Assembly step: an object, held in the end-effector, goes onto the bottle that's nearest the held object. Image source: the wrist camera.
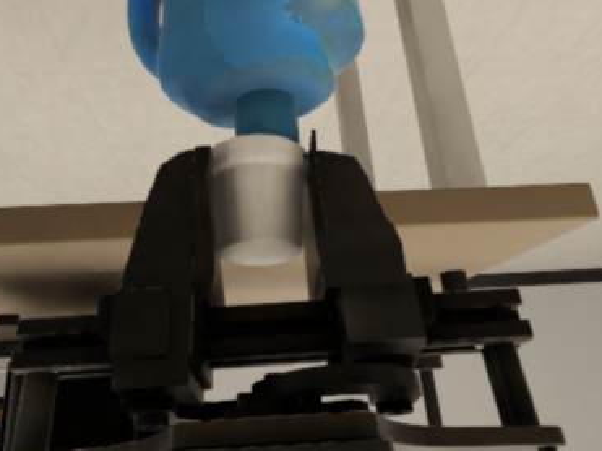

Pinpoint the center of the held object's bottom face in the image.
(255, 159)

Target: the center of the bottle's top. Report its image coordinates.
(268, 149)

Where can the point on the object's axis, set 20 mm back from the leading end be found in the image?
(259, 237)

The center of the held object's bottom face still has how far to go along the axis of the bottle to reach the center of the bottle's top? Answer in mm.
1.7 mm

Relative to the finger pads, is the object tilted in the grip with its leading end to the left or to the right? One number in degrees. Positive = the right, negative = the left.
1.1

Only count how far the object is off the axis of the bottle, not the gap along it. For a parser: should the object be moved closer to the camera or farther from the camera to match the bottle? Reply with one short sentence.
It should be moved closer to the camera.

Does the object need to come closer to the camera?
Yes.

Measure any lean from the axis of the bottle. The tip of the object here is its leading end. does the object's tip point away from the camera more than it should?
yes
